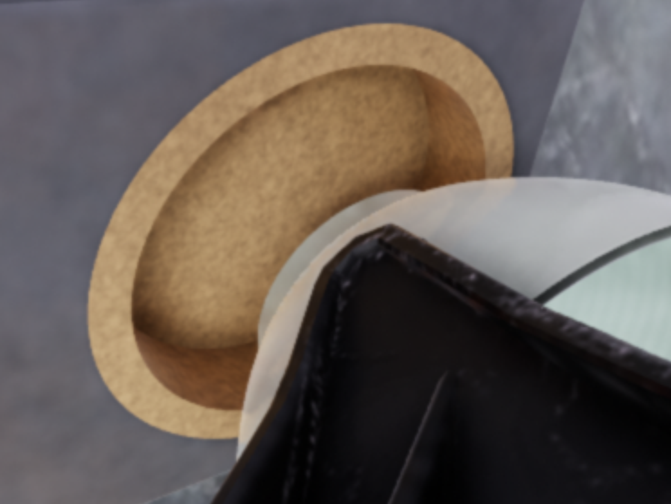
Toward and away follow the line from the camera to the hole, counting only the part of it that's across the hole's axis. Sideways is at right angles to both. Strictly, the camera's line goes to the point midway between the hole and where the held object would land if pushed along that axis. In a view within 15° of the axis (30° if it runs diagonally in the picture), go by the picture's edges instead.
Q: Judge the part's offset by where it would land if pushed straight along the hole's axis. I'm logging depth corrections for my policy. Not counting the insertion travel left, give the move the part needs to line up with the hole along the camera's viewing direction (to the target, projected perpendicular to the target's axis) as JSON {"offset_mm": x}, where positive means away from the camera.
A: {"offset_mm": -16.8}
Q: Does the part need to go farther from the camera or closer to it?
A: Closer to the camera, by 16.8 mm.
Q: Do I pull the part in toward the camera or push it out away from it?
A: Pull it in toward the camera, 16.8 mm.
